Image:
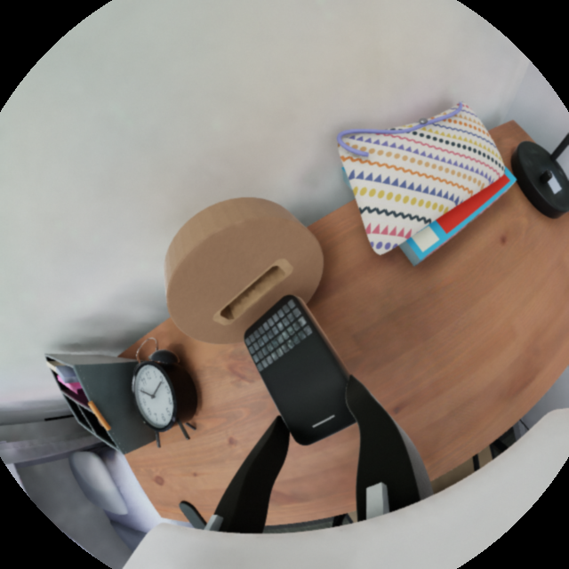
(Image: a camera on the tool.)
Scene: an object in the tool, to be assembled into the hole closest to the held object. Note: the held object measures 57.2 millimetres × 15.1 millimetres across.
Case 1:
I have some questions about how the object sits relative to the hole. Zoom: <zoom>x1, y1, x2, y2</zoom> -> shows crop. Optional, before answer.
<zoom>160, 200, 460, 500</zoom>
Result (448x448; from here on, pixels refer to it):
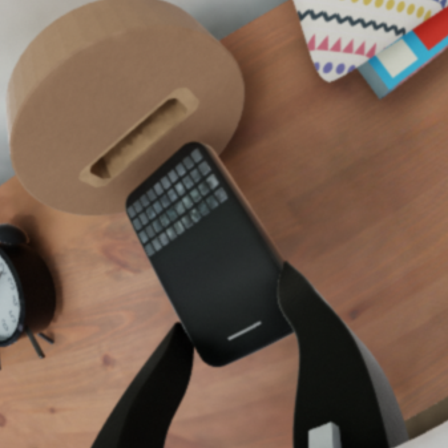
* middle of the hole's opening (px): (137, 141)
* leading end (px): (161, 170)
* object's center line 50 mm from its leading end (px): (208, 254)
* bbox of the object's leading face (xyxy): [123, 138, 201, 198]
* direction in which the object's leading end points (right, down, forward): [-0.46, -0.73, 0.51]
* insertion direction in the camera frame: [-0.43, -0.65, 0.63]
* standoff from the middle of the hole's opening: 11.7 mm
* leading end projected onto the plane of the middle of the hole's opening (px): (152, 154)
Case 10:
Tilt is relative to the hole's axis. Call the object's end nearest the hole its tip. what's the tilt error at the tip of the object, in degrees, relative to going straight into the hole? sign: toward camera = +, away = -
+8°
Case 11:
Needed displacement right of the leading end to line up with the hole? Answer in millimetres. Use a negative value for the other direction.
-3.8
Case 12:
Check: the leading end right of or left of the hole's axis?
right
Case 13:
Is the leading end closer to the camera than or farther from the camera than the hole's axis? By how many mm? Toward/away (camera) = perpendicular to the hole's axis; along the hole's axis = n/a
farther, 15.7 mm
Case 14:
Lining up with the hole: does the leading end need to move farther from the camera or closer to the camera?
closer
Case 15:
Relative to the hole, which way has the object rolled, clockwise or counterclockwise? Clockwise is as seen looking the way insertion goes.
counterclockwise
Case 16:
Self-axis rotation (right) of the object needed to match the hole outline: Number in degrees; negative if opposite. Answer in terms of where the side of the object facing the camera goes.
10
